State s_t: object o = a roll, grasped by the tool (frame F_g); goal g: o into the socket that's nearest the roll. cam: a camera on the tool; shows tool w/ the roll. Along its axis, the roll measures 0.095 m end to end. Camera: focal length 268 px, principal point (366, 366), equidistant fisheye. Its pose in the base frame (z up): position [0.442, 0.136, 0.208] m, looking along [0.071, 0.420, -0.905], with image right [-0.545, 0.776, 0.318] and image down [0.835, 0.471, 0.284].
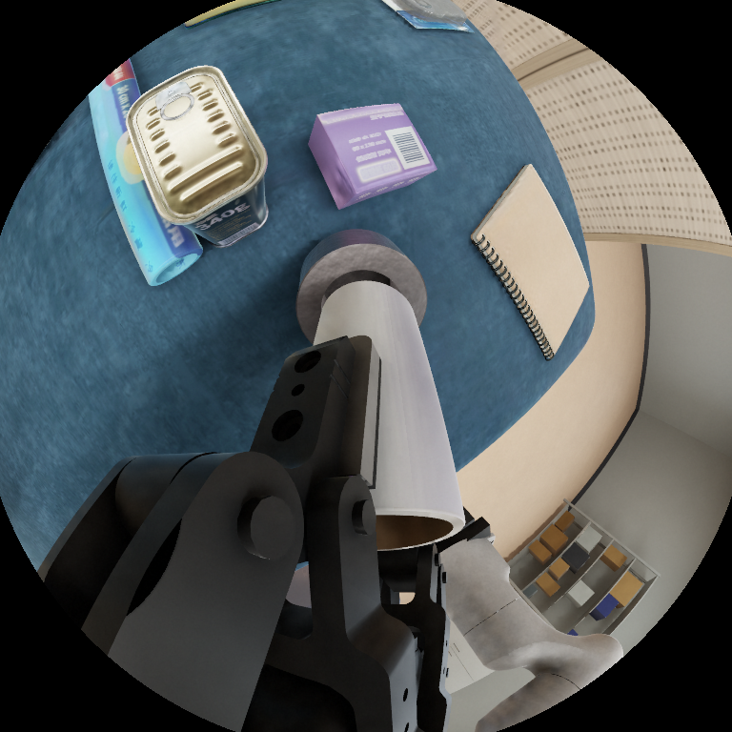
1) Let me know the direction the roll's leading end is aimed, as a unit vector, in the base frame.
[-0.49, 0.00, -0.87]
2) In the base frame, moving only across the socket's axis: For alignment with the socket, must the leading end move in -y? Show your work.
Move right ≈ -0.4 mm, along [-0.75, 0.60, 0.28]
Move away from the camera ≈ 7.1 mm, along [0.53, 0.79, -0.31]
y: -0.4 × 0.6 + 7.1 × 0.79 = 5.4 mm
=> no
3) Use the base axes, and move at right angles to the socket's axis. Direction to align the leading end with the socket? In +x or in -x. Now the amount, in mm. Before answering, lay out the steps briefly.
Move right ≈ -0.4 mm, along [-0.75, 0.60, 0.28]
Move away from the camera ≈ 7.1 mm, along [0.53, 0.79, -0.31]
x: -0.4 × -0.75 + 7.1 × 0.53 = 4.1 mm
=> +x, 4.1 mm
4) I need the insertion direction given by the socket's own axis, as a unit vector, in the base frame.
[-0.40, -0.09, -0.91]
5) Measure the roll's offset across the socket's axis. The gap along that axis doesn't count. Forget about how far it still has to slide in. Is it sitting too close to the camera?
Yes
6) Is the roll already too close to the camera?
Yes
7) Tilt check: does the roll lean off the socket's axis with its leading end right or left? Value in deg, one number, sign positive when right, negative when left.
+7
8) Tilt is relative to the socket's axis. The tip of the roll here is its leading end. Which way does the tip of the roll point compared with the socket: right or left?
Right
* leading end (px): (368, 325)
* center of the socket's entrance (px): (363, 309)
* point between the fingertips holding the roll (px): (374, 422)
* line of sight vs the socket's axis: 29 degrees
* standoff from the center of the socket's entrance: 29.7 mm
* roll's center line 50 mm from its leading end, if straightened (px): (389, 401)
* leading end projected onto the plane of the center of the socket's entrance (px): (361, 298)
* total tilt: 7 degrees
